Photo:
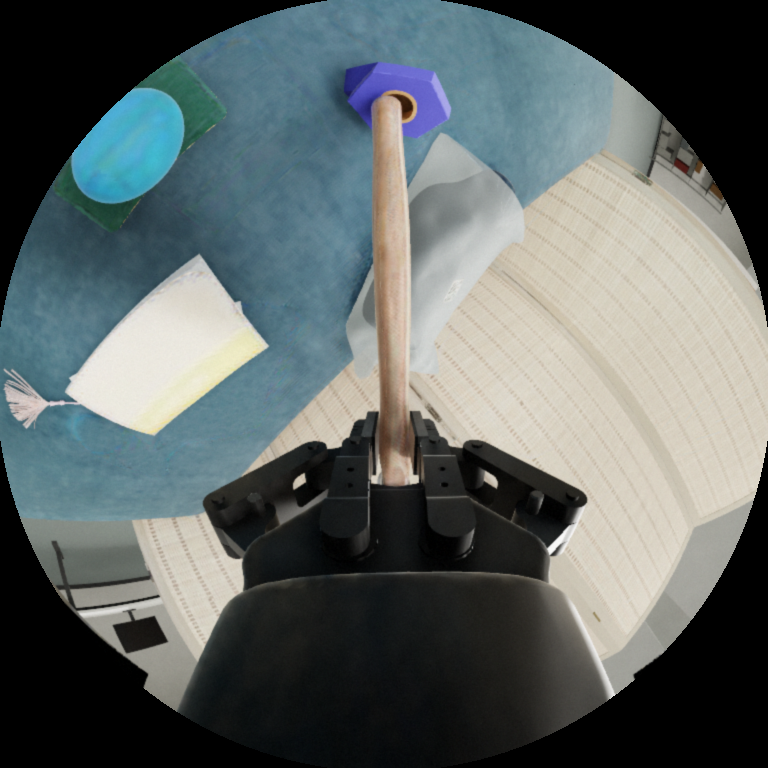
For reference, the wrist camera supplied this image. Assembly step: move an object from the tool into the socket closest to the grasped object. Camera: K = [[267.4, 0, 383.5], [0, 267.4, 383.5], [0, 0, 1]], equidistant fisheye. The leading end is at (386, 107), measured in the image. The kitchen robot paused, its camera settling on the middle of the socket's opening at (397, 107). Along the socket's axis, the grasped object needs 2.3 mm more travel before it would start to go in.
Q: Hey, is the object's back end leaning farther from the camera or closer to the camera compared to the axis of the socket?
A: Closer
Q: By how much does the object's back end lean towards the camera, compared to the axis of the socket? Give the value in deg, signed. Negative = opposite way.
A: 3
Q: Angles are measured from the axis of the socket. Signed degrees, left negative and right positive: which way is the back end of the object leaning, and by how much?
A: +14°
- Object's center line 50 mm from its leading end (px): (388, 150)
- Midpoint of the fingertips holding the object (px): (394, 430)
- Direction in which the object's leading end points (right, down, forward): [-0.02, -0.99, -0.14]
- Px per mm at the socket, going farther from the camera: 0.9
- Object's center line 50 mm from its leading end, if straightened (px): (368, 149)
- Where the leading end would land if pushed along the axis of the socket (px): (386, 105)
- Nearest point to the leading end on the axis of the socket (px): (396, 109)
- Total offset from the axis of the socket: 7.8 mm
